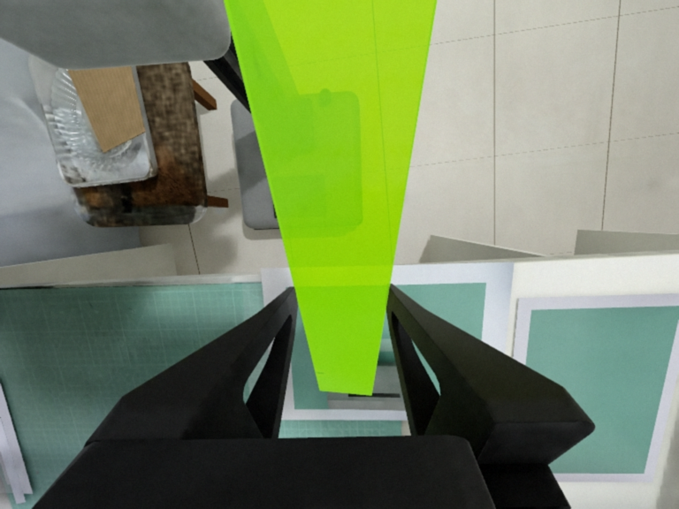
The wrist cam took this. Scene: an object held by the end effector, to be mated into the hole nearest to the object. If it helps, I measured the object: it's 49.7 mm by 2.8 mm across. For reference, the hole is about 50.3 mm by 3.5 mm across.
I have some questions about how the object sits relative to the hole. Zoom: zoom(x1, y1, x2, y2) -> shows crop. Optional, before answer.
zoom(230, 280, 400, 450)
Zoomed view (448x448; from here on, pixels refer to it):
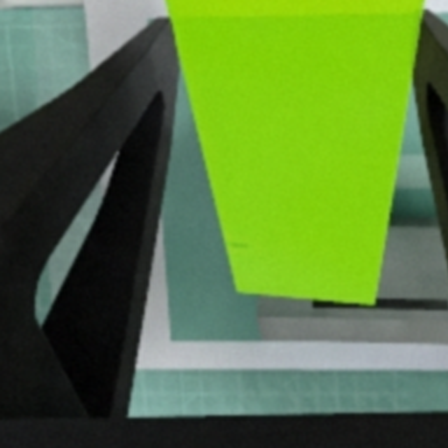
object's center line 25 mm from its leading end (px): [303, 266]
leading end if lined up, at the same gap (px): [381, 295]
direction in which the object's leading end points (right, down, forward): [0.03, 0.77, 0.63]
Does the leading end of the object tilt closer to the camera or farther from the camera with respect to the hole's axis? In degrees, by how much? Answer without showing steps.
1° closer
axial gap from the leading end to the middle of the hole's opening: 8.5 mm
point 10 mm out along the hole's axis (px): [382, 294]
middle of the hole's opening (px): [380, 303]
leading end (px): [305, 294]
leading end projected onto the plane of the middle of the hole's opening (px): [305, 302]
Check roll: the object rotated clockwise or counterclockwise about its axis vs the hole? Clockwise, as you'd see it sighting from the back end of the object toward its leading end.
clockwise
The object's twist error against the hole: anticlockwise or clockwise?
The twist error is clockwise.
